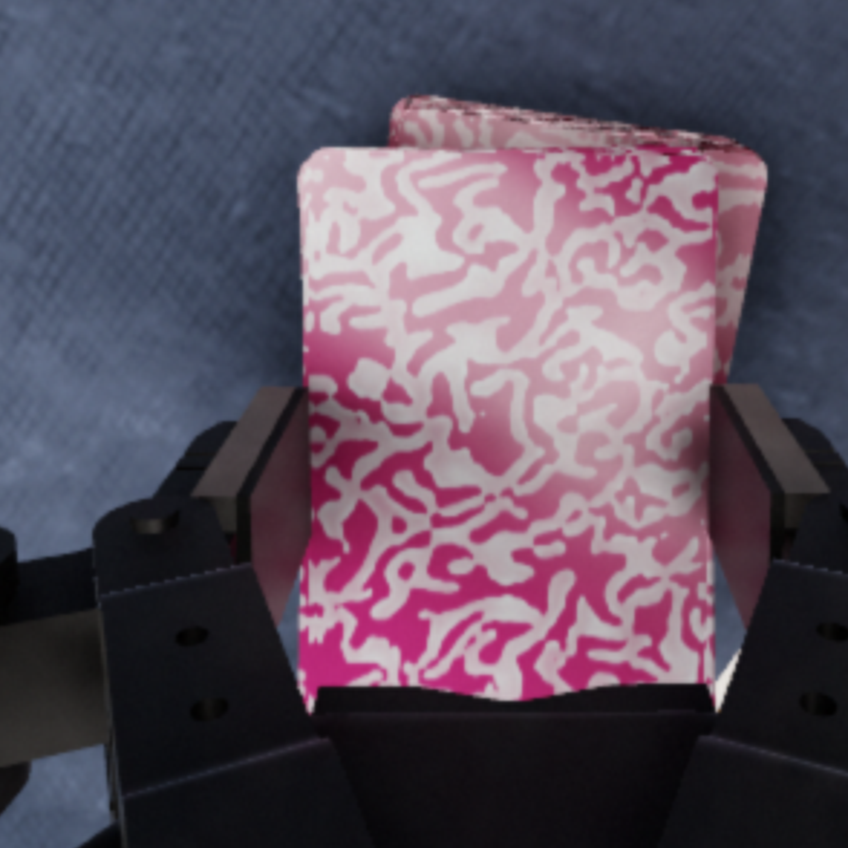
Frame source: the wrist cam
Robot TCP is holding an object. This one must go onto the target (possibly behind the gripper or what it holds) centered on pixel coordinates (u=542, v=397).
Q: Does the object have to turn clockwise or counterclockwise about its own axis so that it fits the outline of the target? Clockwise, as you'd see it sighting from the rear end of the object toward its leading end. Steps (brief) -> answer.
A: Across its leading end, its midline runs from (316, 449) to (714, 437)
Matched to the target, that would run from (317, 415) to (712, 471)
So it's rolled about 10° counterclockwise
Answer: clockwise

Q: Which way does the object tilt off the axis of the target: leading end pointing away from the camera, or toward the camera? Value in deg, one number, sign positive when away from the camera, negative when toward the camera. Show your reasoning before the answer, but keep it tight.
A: If it were straight, the object would be seen about 27° from end-on
It's seen about 20° from end-on
Its rear end leans 27 - 20 = 7° toward the camera, so its leading end points away from the camera
Answer: 7

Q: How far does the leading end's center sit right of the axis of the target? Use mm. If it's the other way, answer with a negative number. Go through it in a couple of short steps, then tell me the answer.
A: Leading end at (515, 443), target at (542, 397)
Gap along the axis ≈ 13.9 mm
Pushed straight on, it lands at (513, 402)
Its miss has a component of 29.2 px left
Scale that way ≈ 6.25 px/mm
Offset = 29.2 / 6.25 = 4.7 mm
Answer: -4.7

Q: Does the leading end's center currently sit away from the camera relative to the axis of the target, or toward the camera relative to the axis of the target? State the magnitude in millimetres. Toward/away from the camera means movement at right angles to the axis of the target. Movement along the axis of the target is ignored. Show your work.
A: Leading end at (515, 443), target at (542, 397)
Gap along the axis ≈ 13.9 mm
Pushed straight on, it lands at (513, 402)
Its miss has a component of 3.0 px away from the camera
Scale that way ≈ 5.84 px/mm
Offset = 3.0 / 5.84 = 0.5 mm
Answer: away, 0.5 mm

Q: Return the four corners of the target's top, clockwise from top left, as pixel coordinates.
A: (396, 102), (774, 157), (673, 661), (328, 618)

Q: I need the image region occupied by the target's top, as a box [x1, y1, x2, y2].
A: [328, 102, 774, 661]

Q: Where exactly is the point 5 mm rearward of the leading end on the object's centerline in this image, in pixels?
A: (516, 455)

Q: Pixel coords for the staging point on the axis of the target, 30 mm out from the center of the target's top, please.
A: (553, 494)

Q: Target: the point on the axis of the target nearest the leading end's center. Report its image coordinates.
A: (546, 437)

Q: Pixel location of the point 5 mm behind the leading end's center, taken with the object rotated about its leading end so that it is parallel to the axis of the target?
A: (516, 460)
